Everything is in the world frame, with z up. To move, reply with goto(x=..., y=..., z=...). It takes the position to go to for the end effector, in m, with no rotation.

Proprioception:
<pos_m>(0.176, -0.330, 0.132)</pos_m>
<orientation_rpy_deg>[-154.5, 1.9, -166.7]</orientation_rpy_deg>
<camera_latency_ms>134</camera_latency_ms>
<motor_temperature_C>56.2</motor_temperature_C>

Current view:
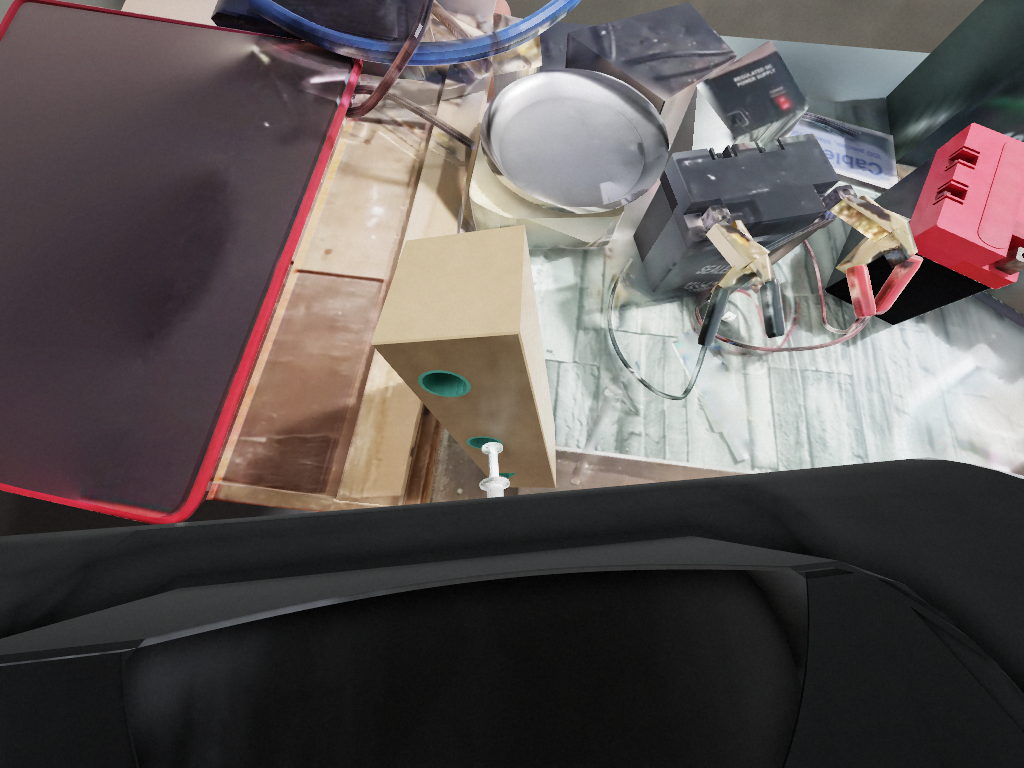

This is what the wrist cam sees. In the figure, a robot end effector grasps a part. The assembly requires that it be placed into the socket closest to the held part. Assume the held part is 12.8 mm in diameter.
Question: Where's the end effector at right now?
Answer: (0.176, -0.330, 0.132)
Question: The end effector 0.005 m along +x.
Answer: goto(x=0.181, y=-0.330, z=0.132)
